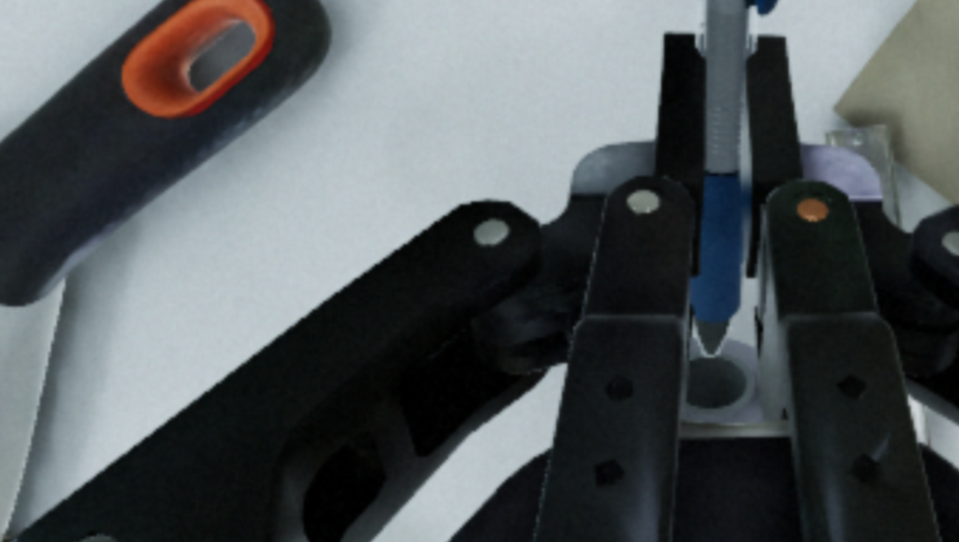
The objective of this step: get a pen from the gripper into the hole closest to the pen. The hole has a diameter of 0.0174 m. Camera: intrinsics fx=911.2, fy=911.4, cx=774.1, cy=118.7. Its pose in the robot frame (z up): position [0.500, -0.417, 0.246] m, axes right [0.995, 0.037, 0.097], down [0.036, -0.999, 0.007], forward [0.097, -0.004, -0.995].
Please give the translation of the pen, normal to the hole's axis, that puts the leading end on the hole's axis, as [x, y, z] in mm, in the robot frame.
[0.5, 3.2, -7.1]

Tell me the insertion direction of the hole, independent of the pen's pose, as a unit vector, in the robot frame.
[0.00, -0.91, -0.42]

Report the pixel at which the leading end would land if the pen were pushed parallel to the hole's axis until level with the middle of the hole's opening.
(707, 405)

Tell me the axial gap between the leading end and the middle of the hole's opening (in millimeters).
16 mm

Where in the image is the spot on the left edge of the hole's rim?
(671, 380)

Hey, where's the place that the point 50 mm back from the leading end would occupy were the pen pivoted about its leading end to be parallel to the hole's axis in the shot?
(722, 142)

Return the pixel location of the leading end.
(710, 349)

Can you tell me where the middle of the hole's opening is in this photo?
(709, 381)

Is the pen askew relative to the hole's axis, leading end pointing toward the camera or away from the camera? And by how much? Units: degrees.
away, 12.5°

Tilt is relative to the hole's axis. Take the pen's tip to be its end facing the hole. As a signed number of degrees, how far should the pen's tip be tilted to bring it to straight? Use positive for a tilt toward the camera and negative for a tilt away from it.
+12.5°

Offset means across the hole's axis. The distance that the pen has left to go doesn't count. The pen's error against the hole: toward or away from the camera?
Toward

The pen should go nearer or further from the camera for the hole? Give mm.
Further, 8 mm.

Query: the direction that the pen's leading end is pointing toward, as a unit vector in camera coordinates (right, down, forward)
[-0.08, 0.79, 0.60]
